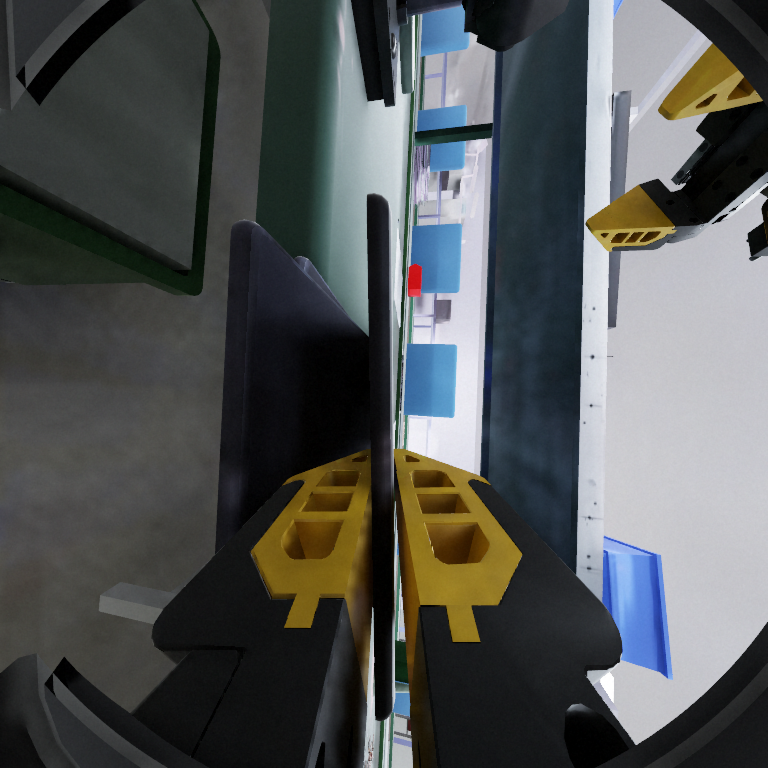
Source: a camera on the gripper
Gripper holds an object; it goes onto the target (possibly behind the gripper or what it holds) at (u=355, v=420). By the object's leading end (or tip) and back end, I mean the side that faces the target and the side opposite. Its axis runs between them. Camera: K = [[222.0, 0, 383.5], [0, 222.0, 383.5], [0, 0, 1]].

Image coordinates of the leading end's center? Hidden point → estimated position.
(380, 406)

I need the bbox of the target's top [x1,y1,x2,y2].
[230, 214, 381, 752]

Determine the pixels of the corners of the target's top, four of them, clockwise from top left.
(257, 214), (381, 349), (376, 464), (230, 752)

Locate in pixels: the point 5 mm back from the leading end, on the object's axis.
(386, 406)

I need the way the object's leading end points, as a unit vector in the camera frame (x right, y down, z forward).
[-1.00, 0.01, 0.01]

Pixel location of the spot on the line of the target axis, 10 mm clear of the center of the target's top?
(367, 421)

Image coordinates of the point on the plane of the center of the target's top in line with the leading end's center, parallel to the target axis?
(356, 404)

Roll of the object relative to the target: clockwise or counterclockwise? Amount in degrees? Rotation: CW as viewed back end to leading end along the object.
counterclockwise, 6.0 degrees

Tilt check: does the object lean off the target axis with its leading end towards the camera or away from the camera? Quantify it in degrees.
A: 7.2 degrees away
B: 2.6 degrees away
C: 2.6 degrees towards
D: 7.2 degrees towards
D

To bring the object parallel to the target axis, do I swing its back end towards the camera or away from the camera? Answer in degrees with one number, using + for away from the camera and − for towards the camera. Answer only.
-7.2

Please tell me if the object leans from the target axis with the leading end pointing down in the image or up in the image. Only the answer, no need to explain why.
down

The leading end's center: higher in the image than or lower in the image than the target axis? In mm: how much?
higher, 13 mm
